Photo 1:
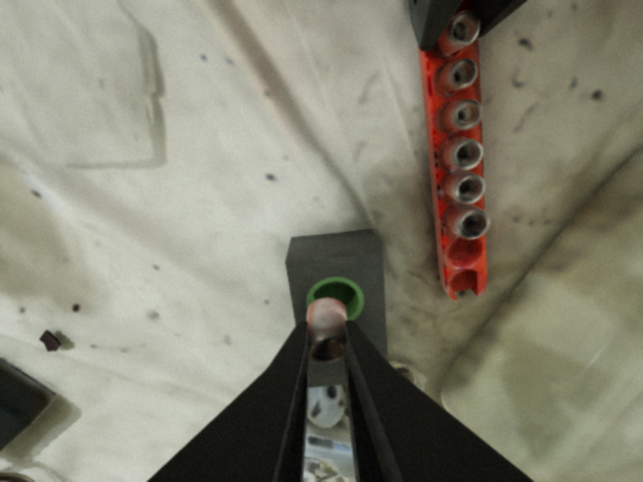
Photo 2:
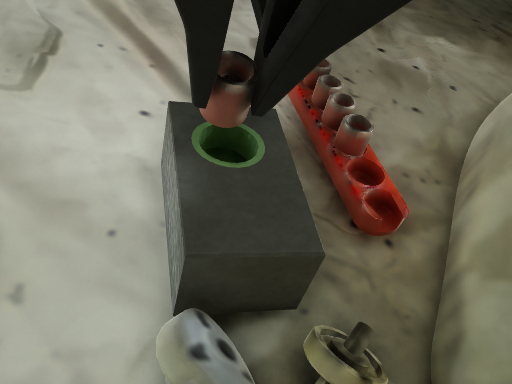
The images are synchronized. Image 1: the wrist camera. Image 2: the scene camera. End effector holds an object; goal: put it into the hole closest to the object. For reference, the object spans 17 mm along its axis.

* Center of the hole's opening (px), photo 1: [335, 302]
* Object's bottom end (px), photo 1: [326, 311]
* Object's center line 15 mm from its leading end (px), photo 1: [327, 345]
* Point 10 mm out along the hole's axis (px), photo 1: [336, 316]
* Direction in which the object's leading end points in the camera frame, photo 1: [-0.01, -0.54, 0.84]
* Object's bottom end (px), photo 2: [223, 109]
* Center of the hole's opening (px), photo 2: [228, 142]
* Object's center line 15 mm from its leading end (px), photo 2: [233, 72]
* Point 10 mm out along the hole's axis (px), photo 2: [235, 116]
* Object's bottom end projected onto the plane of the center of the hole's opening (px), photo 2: [217, 136]
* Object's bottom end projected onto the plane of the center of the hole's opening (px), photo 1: [326, 297]
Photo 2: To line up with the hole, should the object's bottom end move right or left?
Right
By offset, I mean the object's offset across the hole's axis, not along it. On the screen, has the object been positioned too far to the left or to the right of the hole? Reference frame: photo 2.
It has been positioned too far to the left.
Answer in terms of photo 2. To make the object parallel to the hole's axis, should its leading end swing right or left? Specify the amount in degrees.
Right, 2.6°
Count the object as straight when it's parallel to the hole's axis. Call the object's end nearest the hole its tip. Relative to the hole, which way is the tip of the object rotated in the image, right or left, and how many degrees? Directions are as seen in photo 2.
Left, 2.6 degrees
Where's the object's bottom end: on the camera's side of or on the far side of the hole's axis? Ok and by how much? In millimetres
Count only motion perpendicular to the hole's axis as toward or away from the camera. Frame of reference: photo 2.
Far side, 1.5 mm
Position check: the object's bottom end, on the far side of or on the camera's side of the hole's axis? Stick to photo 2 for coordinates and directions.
Far side
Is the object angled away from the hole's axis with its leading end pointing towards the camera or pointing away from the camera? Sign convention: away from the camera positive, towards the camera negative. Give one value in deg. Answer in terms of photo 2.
12.3
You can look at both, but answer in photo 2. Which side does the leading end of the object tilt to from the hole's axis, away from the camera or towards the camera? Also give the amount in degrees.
Away, 12.3°
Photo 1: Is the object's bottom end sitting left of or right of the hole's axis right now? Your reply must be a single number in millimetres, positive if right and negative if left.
-3.3
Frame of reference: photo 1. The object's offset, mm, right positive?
-3.3 mm
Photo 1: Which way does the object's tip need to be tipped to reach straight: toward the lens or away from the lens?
Away from the lens, by 12.5°.
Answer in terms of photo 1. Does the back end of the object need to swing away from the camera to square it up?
No
